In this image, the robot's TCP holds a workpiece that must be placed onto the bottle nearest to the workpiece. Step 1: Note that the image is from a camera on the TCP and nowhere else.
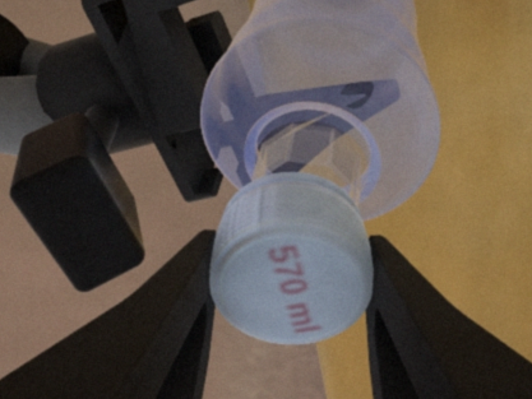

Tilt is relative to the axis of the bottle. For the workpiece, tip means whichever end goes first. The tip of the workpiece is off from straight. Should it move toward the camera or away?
toward
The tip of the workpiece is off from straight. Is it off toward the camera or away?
away
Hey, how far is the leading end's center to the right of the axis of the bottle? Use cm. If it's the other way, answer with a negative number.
-0.2
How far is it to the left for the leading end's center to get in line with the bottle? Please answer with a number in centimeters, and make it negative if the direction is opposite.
-0.2
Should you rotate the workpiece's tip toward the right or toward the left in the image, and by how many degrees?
Toward the right, 6.2°
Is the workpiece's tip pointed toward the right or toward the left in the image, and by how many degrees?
Toward the left, 6.2°
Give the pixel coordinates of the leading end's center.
[291, 229]
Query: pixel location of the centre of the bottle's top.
[303, 202]
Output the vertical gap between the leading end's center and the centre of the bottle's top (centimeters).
1.0
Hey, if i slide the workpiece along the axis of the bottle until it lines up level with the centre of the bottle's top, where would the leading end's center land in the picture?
[296, 202]
